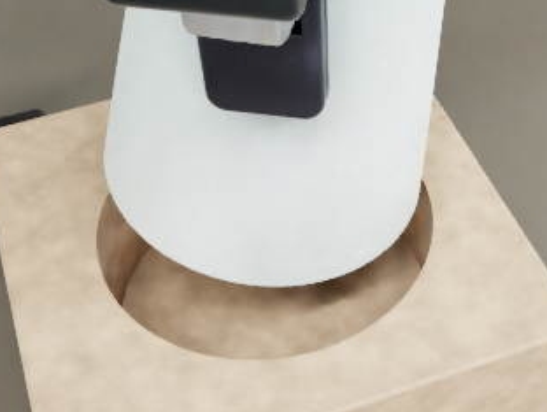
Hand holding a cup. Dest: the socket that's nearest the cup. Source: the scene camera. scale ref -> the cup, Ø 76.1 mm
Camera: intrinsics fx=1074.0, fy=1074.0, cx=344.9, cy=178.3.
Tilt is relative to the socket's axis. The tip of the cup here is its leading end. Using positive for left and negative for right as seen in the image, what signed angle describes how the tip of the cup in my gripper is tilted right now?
10°
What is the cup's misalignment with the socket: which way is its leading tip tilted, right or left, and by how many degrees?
Left, 10 degrees
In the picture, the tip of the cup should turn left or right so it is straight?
right
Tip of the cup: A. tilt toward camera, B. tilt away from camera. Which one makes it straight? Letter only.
A
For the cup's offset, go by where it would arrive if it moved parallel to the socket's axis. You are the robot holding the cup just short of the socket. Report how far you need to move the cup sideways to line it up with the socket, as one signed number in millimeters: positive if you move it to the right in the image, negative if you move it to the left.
-2 mm
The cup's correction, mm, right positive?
-2 mm
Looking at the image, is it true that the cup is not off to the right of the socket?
No
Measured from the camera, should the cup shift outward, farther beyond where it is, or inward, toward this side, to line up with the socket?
Inward
